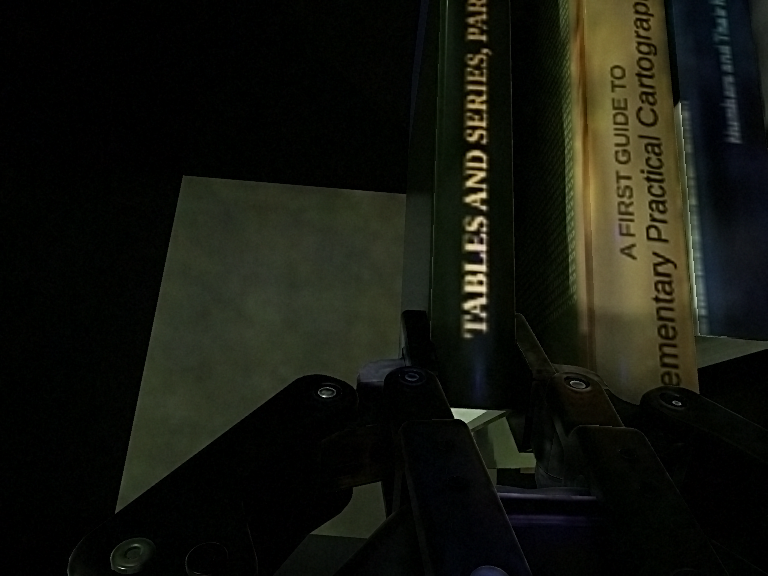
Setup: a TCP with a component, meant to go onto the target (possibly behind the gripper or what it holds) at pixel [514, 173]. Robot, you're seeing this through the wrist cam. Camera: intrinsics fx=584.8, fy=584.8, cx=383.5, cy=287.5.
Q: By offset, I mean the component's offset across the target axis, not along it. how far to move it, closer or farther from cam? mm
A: closer, 6.6 mm
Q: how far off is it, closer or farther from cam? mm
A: farther, 6.6 mm
